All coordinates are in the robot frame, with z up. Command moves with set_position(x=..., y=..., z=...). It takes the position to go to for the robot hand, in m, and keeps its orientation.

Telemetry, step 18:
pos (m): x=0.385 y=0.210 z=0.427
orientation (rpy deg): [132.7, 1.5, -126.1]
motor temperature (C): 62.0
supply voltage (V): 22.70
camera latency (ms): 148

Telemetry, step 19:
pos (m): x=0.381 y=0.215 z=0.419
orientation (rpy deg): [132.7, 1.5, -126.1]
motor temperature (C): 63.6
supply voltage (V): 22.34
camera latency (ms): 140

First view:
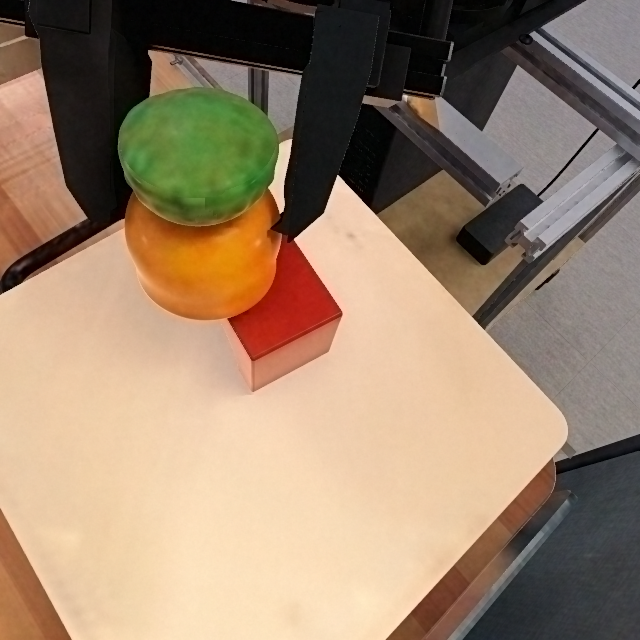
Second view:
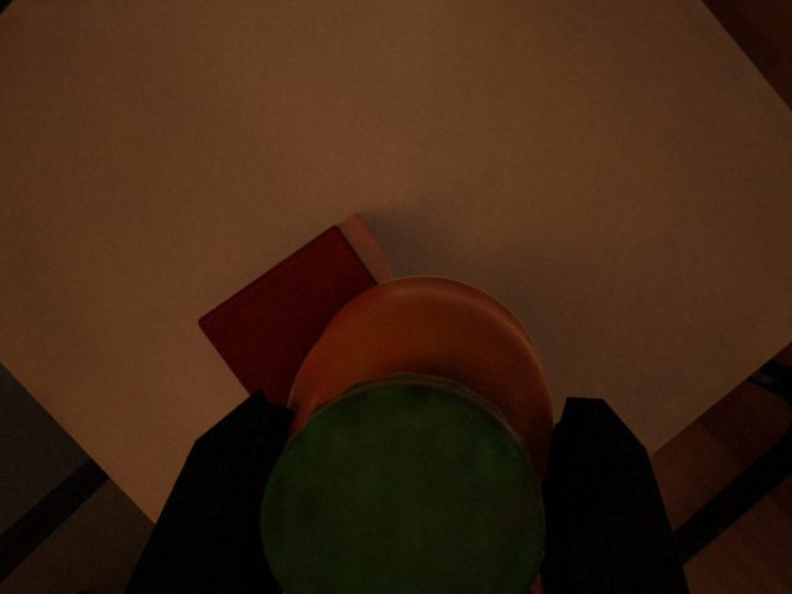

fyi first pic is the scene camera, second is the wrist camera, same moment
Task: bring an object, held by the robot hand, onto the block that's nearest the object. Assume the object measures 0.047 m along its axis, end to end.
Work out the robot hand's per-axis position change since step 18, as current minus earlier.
x=-0.004 y=0.005 z=-0.008
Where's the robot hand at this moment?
x=0.381 y=0.215 z=0.419
